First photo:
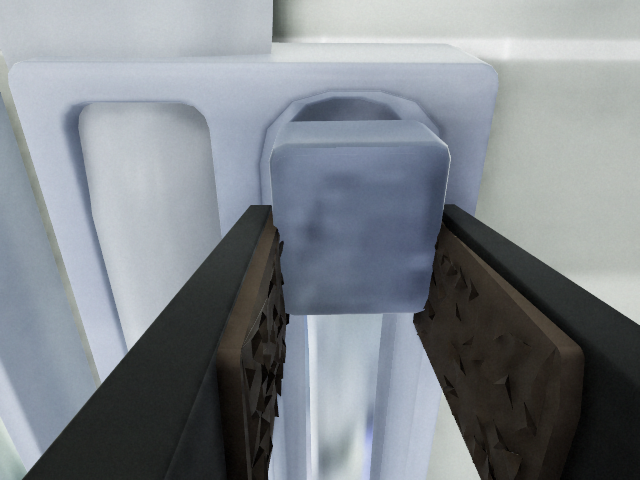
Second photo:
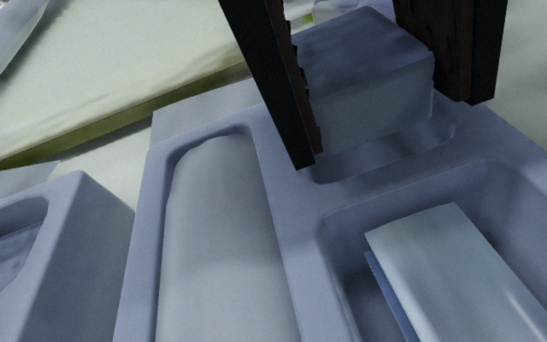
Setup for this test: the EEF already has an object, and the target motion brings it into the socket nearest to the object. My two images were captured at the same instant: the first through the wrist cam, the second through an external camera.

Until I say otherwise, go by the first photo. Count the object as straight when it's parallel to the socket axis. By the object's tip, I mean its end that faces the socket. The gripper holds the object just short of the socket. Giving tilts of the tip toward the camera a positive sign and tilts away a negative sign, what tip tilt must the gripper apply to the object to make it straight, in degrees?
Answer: -3°

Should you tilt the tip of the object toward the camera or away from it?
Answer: away

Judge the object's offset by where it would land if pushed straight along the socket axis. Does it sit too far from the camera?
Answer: No.

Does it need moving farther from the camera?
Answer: Yes.

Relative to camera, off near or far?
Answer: Near
